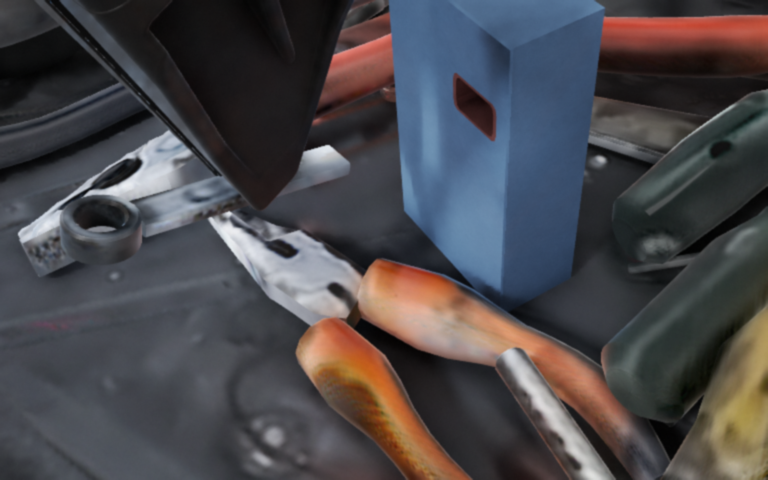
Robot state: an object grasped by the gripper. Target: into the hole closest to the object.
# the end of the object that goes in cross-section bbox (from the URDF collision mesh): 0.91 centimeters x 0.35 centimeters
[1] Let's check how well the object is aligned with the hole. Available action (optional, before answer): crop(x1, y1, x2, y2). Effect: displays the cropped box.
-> crop(210, 0, 550, 340)
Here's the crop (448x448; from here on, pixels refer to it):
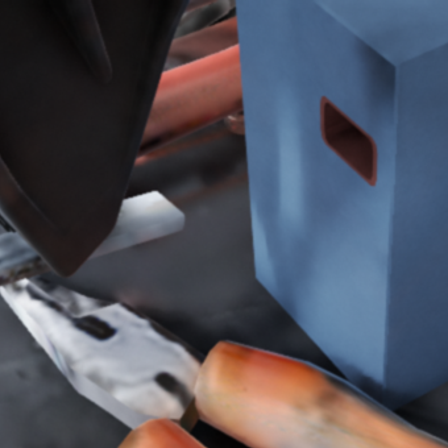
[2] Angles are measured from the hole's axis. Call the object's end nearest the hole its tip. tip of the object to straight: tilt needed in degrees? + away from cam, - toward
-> -17°
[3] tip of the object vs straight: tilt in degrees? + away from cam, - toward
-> +17°
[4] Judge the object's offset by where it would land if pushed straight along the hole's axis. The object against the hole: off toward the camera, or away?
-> away
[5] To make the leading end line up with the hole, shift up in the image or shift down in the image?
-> Down
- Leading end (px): (168, 210)
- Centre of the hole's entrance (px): (348, 141)
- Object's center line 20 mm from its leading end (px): (72, 239)
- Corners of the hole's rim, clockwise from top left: (323, 98), (373, 142), (372, 183), (324, 140)
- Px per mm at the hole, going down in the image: 5.7
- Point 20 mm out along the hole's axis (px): (252, 185)
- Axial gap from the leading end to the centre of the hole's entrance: 33 mm
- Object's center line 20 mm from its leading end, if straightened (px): (66, 257)
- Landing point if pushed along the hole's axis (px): (325, 139)
